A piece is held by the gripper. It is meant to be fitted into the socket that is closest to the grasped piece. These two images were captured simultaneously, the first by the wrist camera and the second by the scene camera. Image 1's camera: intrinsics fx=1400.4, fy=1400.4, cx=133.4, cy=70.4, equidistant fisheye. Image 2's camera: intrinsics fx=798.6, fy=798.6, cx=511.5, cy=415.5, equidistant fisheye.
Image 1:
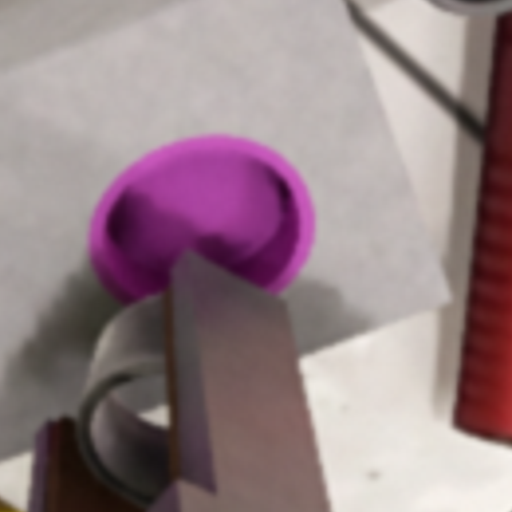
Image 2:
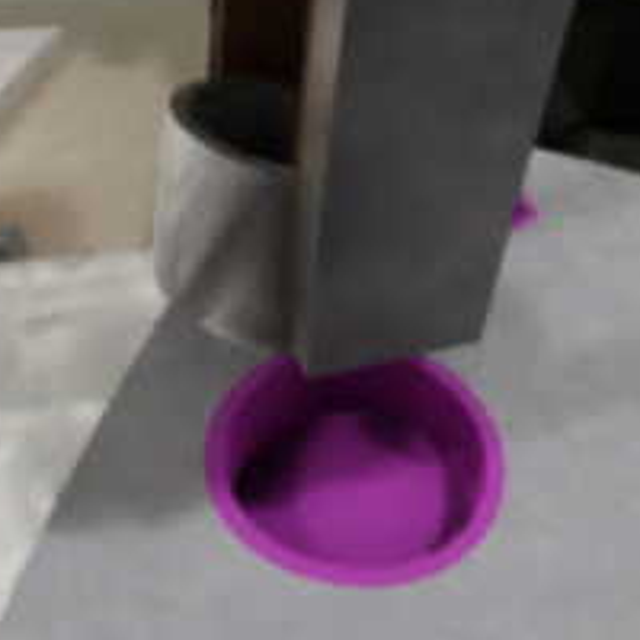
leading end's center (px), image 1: [184, 366]
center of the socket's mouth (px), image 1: [200, 232]
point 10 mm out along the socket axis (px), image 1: [207, 271]
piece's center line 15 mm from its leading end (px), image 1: [169, 428]
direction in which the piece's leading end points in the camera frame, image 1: [0.16, -0.37, 0.91]
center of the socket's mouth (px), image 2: [360, 447]
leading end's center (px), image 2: [272, 281]
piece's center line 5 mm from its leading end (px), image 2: [282, 239]
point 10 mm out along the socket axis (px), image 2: [368, 380]
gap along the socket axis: 13 mm
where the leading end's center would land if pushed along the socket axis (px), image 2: [270, 369]
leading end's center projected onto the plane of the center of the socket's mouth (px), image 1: [178, 315]
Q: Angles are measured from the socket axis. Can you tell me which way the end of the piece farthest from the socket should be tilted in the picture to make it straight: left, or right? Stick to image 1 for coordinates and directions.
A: Right
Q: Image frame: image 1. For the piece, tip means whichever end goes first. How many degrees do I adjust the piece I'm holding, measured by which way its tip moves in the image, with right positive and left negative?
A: -12°
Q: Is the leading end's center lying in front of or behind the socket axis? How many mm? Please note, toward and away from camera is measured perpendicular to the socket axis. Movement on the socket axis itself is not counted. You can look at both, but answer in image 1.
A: behind, 14 mm
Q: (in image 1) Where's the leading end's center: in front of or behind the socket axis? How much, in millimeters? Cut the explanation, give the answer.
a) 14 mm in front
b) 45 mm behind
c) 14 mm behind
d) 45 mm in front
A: c
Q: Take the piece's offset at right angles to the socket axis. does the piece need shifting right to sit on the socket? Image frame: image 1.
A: yes
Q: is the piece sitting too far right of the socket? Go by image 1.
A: no
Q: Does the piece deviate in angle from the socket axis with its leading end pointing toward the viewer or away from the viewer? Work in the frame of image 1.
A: away
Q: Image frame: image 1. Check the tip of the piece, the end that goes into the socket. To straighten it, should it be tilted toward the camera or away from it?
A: Toward the camera
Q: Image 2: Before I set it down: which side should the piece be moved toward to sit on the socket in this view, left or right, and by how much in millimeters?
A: Right, 10 millimeters
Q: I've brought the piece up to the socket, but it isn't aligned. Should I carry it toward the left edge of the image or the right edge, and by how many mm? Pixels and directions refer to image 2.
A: The right edge, 10 mm
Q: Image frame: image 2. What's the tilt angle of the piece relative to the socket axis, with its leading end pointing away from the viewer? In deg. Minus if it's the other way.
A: -8
